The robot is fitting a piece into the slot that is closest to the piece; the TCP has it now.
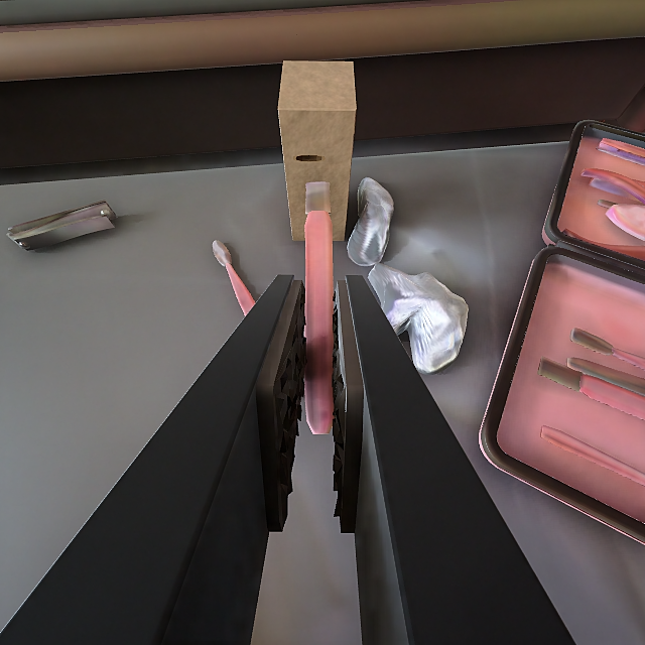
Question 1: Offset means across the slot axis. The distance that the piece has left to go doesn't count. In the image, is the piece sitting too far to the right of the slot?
Yes
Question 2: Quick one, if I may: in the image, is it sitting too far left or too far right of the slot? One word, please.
right
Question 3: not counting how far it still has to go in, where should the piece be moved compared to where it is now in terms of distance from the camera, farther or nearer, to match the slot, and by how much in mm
nearer, 2 mm
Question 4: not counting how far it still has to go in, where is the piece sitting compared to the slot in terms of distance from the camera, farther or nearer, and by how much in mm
farther, 2 mm
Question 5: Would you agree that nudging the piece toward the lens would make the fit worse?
No
